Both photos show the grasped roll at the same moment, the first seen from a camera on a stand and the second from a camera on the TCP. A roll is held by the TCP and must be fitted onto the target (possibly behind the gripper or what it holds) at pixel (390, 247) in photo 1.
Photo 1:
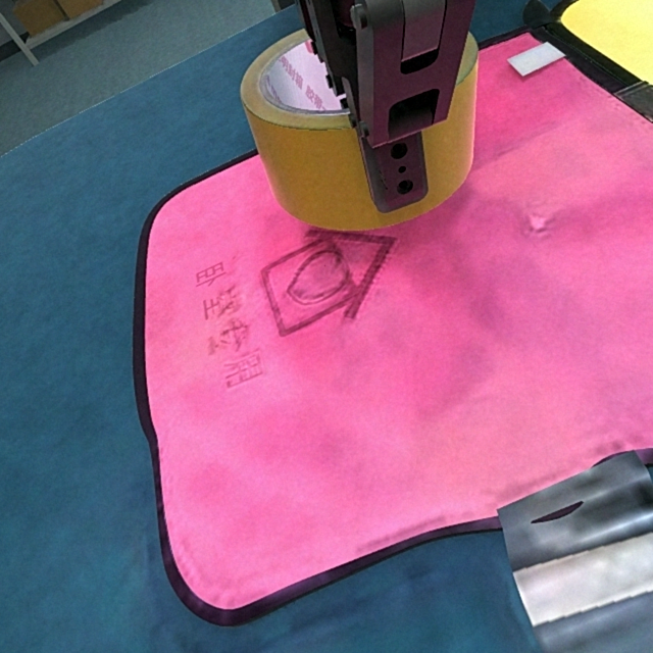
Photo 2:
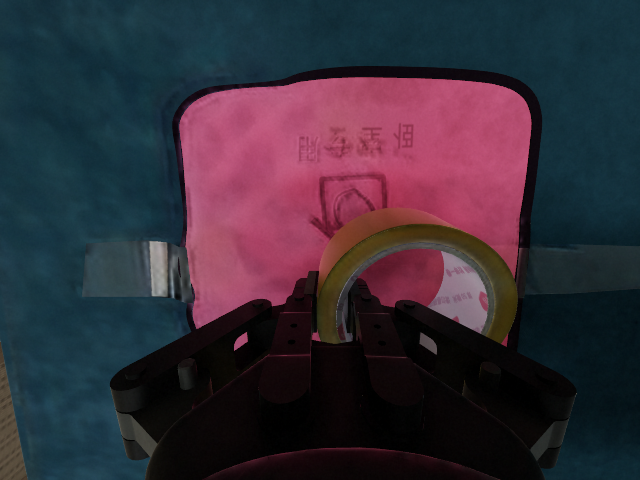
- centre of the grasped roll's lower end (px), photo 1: x=365, y=162
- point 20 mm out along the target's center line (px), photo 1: x=380, y=218
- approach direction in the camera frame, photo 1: [0.33, 0.58, 0.74]
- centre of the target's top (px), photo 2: x=351, y=258
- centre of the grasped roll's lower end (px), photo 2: x=391, y=275
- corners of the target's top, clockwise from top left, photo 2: x=172, y=77, x=538, y=73, x=502, y=410, x=199, y=408
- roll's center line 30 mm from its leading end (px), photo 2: x=404, y=297
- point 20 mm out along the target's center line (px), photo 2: x=354, y=263
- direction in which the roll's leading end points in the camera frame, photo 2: [0.02, -0.29, 0.96]
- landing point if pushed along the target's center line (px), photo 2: x=379, y=263
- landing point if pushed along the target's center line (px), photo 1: x=383, y=216

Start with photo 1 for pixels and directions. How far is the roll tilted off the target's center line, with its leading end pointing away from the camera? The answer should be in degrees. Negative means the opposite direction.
0

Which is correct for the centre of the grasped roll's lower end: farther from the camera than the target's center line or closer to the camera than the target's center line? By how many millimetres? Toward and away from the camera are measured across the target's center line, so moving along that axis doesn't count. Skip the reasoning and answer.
farther, 24 mm

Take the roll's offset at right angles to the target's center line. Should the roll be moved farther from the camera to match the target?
No

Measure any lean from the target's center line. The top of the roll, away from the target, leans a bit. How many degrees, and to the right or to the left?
9° to the right

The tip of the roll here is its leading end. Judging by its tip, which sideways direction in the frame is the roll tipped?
Left
